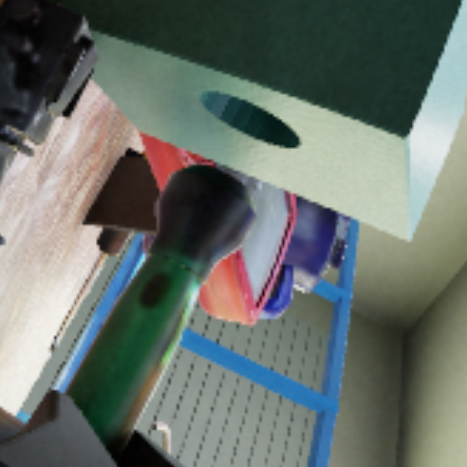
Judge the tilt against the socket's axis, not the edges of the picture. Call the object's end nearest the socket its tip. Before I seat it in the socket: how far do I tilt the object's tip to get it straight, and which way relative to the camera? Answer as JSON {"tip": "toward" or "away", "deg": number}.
{"tip": "toward", "deg": 5.7}

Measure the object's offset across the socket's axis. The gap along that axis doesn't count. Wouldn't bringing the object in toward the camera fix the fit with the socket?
Yes
